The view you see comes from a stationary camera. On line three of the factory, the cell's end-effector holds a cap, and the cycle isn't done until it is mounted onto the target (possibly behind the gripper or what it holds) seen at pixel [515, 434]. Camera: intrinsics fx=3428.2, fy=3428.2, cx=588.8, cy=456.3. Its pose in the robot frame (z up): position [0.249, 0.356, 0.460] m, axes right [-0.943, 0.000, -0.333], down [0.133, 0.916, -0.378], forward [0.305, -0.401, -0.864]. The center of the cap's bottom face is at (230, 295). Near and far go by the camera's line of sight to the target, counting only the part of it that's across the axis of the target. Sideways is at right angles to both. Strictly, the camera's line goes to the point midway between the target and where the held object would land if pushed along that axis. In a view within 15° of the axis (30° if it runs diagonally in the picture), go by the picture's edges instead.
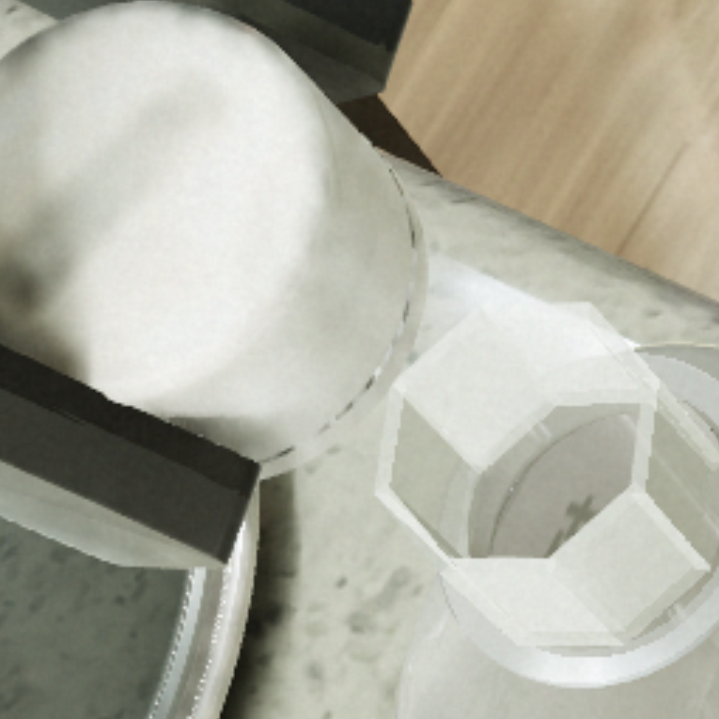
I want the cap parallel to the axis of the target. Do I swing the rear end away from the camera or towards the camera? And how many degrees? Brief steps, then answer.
If it were straight, the cap would be seen about 36° from end-on
It's seen about 27° from end-on
Its rear end leans 36 - 27 = 9° towards the camera, so its bottom points away from the camera
=> Away, 9°
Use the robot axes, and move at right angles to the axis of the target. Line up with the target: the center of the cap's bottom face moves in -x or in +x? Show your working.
Move right ≈ 8.7 mm, along [-0.76, -0.65, 0.00]
Move away from the camera ≈ -4.2 mm, along [0.65, -0.76, 0.00]
x: 8.7 × -0.76 + -4.2 × 0.65 = -9.3 mm
=> -x
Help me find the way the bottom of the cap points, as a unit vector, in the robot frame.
[0.10, -0.12, -0.99]
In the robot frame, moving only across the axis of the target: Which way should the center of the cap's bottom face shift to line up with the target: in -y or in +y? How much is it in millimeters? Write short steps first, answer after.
Move right ≈ 8.7 mm, along [-0.76, -0.65, 0.00]
Move away from the camera ≈ -4.2 mm, along [0.65, -0.76, 0.00]
y: 8.7 × -0.65 + -4.2 × -0.76 = -2.5 mm
=> -y, 2.5 mm
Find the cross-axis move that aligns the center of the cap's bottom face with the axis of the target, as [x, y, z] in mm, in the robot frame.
[-9.4, -2.4, 0.0]
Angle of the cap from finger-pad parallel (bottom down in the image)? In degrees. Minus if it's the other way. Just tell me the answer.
-1
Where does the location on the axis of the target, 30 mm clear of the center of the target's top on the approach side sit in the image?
(378, 284)
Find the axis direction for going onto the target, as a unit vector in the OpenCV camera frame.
[0.33, 0.38, 0.86]
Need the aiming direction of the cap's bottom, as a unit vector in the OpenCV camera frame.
[0.23, 0.28, 0.93]
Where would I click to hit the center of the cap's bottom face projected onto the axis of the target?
(345, 248)
